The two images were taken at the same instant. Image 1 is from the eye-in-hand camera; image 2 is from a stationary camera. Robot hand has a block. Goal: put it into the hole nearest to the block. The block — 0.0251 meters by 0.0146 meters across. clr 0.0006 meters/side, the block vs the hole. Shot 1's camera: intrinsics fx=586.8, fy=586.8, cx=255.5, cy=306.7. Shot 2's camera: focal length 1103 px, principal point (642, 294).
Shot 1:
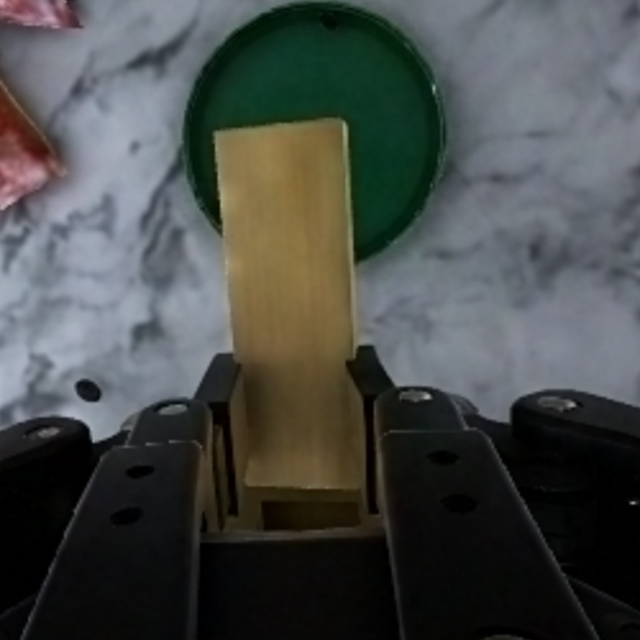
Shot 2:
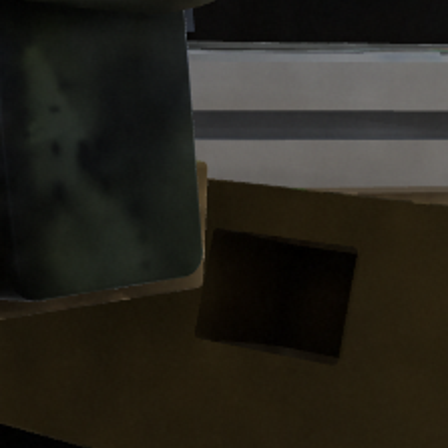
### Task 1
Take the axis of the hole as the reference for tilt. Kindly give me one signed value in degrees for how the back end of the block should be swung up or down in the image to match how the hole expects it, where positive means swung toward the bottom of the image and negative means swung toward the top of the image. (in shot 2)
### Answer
-14°

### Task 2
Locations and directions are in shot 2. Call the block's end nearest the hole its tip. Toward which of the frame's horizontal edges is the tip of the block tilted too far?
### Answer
Toward the top edge

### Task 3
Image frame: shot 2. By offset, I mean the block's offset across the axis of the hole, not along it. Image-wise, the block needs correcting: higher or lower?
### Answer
Lower

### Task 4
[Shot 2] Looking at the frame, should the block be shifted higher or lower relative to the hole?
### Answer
Lower

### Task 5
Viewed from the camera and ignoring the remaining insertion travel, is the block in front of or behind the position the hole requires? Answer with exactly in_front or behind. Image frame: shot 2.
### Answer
behind

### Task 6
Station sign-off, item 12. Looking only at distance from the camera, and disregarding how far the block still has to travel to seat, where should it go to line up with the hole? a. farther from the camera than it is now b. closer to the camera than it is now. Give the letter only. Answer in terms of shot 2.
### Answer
b

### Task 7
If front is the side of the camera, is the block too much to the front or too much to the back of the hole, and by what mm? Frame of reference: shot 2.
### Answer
Too much to the back, 2 mm.

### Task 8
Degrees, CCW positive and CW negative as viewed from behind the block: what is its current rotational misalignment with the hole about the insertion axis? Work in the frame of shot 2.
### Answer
-5°

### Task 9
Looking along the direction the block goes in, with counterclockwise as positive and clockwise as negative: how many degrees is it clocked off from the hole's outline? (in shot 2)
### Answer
-5°
